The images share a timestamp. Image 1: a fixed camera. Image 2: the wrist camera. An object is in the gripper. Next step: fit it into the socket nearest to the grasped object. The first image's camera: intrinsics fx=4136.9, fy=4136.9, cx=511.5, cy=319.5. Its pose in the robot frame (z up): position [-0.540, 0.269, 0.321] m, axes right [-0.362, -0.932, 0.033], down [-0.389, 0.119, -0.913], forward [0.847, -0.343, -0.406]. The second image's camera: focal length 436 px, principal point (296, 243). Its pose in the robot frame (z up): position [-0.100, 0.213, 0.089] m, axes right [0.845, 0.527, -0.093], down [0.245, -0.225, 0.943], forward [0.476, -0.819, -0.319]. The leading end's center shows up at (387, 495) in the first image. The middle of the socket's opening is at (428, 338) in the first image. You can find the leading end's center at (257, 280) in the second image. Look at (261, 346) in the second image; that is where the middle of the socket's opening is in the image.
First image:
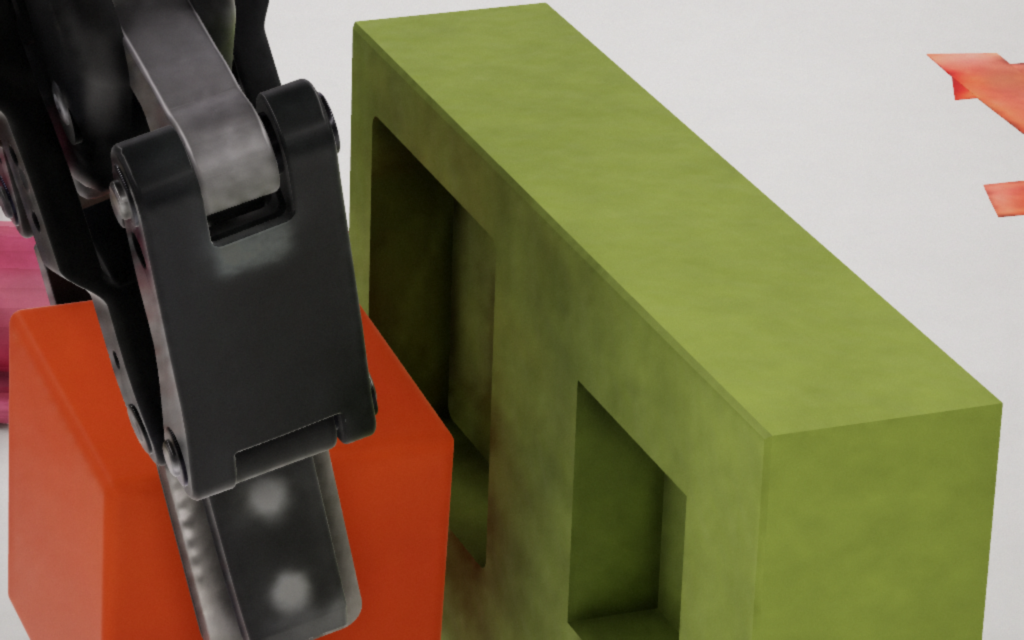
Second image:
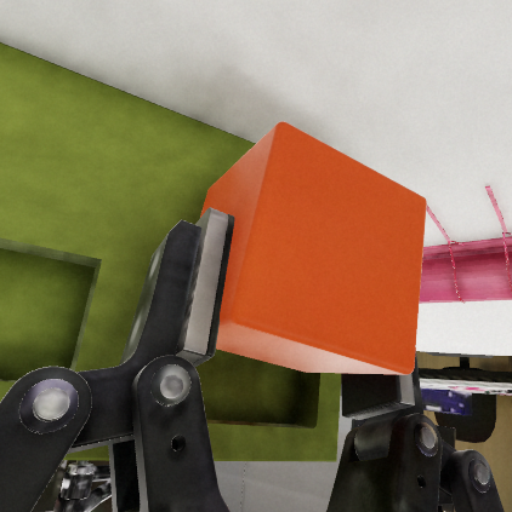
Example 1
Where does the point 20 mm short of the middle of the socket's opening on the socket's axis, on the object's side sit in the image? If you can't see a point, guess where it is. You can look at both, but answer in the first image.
(296, 355)
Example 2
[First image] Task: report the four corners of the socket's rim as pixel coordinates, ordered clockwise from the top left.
(372, 112), (496, 241), (485, 572), (366, 425)
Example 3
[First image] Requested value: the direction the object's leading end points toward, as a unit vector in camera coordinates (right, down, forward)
[0.93, -0.13, 0.35]
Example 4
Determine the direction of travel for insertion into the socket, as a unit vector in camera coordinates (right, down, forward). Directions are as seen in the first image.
[0.93, -0.12, 0.34]
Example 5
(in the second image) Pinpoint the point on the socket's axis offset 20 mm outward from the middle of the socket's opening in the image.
(291, 343)
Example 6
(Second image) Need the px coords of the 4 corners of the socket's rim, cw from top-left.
(203, 258), (326, 288), (316, 428), (175, 422)
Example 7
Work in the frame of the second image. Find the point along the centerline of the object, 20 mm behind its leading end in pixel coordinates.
(287, 269)
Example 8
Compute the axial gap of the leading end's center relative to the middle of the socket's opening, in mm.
8.9
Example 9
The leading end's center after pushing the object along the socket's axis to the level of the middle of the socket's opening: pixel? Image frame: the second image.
(246, 284)
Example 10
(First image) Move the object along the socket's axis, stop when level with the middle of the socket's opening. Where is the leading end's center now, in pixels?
(445, 487)
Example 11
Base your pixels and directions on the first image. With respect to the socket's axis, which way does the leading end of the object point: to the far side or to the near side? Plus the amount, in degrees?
0.4 degrees to the far side
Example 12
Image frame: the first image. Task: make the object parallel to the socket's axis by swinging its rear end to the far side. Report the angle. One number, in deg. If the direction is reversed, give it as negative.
0.4
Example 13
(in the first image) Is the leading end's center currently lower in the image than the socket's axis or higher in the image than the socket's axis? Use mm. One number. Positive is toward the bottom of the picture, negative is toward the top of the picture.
21.7
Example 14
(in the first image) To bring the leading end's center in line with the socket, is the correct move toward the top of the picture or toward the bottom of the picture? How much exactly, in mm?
21.7 mm up
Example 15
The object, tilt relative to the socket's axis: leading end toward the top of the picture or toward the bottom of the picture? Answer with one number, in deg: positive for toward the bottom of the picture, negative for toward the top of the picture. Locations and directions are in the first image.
-0.7
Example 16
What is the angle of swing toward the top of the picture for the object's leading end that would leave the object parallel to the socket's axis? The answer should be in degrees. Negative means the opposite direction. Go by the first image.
-0.7
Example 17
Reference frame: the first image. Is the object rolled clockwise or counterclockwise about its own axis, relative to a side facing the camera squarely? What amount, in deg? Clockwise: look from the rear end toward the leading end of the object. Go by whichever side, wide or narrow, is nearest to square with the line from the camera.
34.3 degrees clockwise
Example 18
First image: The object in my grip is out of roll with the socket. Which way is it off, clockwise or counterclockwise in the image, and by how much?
Clockwise, by 6.2°.
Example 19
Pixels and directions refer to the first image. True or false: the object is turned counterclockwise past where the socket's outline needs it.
False
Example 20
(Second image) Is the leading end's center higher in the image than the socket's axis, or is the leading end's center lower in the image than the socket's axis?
higher
